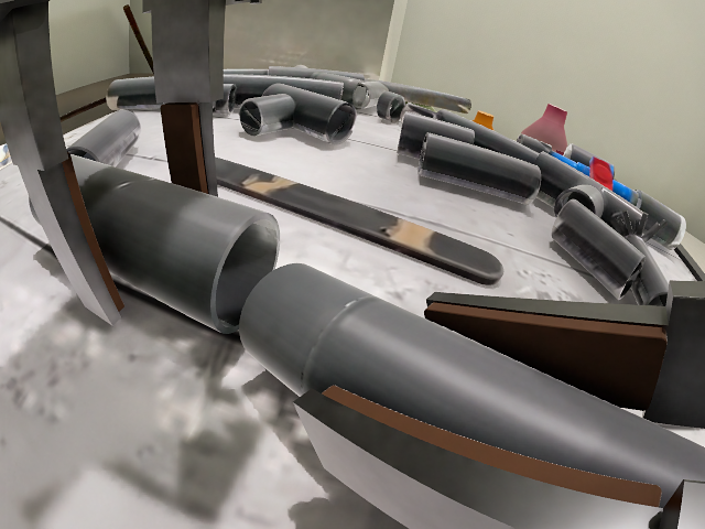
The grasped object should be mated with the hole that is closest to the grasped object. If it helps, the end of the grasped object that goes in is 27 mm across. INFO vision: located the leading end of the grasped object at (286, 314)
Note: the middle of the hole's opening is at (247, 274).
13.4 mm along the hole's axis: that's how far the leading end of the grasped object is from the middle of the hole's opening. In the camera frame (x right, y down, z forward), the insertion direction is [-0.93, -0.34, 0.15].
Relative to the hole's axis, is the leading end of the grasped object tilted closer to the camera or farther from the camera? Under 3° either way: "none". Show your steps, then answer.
If it were straight, the grasped object would be seen about 74° from end-on
It's seen about 47° from end-on
Its rear end leans 74 - 47 = 27° closer to the camera, so its leading end points farther from the camera
Final answer: Farther
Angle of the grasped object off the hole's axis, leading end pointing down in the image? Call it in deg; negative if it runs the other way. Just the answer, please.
-8
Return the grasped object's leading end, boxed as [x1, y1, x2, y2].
[239, 263, 326, 361]
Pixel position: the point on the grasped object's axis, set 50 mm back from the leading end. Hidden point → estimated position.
(468, 429)
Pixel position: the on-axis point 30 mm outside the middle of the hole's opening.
(356, 317)
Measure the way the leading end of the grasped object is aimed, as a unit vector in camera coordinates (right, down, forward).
[-0.73, -0.32, 0.61]
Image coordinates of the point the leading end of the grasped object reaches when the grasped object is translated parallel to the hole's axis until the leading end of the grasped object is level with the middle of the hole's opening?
(240, 294)
